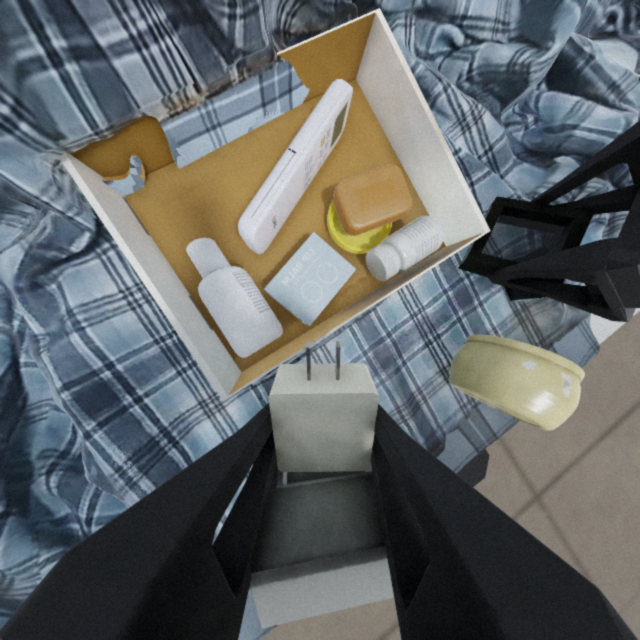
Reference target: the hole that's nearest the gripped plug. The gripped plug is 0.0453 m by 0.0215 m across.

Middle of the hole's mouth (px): (327, 453)
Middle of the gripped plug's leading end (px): (323, 450)
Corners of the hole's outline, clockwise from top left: (284, 439), (361, 430), (377, 470), (282, 484)
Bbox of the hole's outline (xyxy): [282, 430, 377, 484]
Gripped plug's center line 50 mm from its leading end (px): (323, 374)
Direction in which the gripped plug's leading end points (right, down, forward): [0.01, 0.93, 0.36]
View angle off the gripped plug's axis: 34.5°
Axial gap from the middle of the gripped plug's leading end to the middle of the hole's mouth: 3.0 mm
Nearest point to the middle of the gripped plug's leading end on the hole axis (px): (327, 449)
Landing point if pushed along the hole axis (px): (323, 454)
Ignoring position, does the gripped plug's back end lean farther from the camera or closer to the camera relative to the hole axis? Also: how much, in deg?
Closer, 1.9°
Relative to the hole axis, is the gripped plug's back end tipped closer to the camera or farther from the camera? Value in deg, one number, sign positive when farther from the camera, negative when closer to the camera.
-1.9
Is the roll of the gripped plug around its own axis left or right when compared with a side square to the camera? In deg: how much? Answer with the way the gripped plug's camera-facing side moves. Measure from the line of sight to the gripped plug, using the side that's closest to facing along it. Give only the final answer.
Right, 1.1°
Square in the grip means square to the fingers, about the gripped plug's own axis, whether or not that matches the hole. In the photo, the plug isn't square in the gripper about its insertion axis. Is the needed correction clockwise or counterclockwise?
Clockwise
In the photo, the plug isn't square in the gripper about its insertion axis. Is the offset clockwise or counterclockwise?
Counterclockwise
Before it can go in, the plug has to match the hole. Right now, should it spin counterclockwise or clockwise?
counterclockwise
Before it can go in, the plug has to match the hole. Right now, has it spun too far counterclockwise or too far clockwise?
clockwise
